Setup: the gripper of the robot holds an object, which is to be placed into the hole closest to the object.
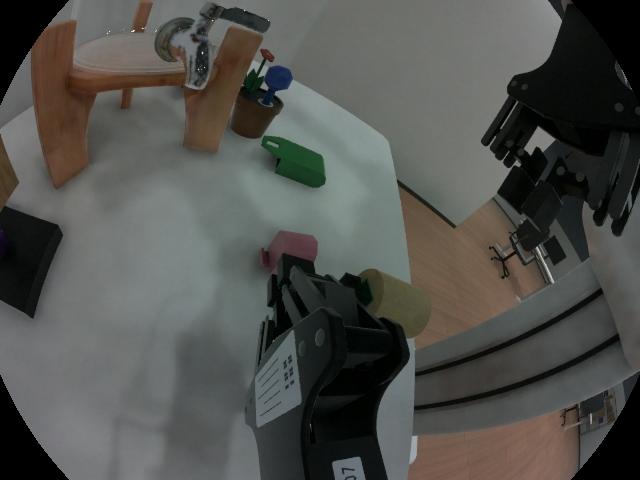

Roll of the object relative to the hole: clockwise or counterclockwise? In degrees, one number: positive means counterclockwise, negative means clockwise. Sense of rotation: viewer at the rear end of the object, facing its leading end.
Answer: -7
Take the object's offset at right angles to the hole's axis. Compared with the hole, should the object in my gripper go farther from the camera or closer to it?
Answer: It should go closer to the camera.
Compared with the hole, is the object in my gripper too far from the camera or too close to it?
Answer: It's too far from the camera.
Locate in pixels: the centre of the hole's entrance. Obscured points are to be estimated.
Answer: [362, 296]
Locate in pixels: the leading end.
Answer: [357, 289]
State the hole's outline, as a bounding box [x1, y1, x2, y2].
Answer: [353, 279, 372, 314]
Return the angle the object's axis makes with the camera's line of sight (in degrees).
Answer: 61°
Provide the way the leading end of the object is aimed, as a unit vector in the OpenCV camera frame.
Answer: [0.89, 0.35, 0.29]
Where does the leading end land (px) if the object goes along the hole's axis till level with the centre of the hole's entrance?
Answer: [360, 290]
